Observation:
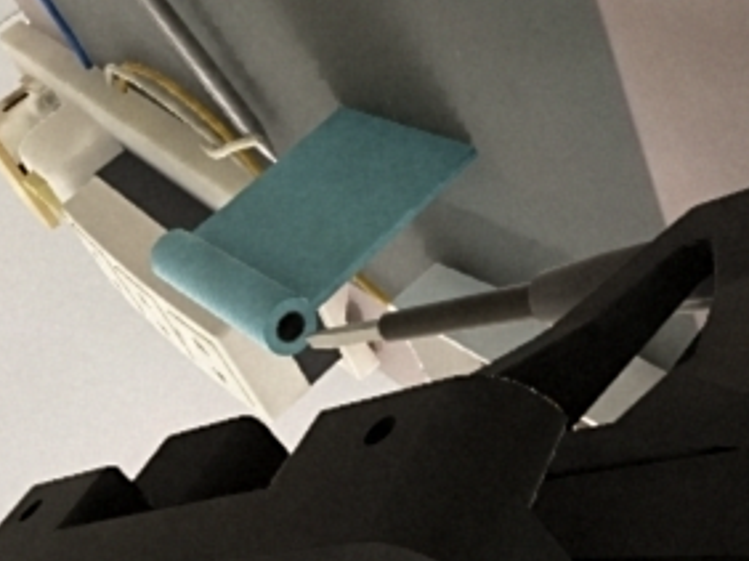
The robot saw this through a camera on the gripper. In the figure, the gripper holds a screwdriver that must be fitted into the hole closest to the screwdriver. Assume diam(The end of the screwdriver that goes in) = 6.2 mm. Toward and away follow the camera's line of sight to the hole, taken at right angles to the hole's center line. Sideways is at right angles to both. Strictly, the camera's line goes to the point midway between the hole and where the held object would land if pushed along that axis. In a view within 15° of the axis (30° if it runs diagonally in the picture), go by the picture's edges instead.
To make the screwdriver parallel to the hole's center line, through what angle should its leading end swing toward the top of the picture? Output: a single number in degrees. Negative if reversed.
22
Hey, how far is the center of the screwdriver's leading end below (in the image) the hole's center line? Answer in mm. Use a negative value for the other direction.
0.6
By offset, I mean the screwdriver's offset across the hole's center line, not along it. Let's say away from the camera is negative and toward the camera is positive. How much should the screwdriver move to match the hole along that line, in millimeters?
+3.9 mm
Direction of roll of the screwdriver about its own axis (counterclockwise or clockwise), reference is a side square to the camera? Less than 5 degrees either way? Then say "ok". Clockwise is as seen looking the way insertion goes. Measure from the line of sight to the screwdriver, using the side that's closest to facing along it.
Counterclockwise
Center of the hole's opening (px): [290, 327]
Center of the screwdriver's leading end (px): [309, 341]
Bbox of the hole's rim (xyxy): [276, 311, 304, 342]
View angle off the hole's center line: 37 degrees
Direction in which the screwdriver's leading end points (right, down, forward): [-0.62, 0.22, 0.75]
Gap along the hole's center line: 3.4 mm
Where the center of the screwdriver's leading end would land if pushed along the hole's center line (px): [301, 336]
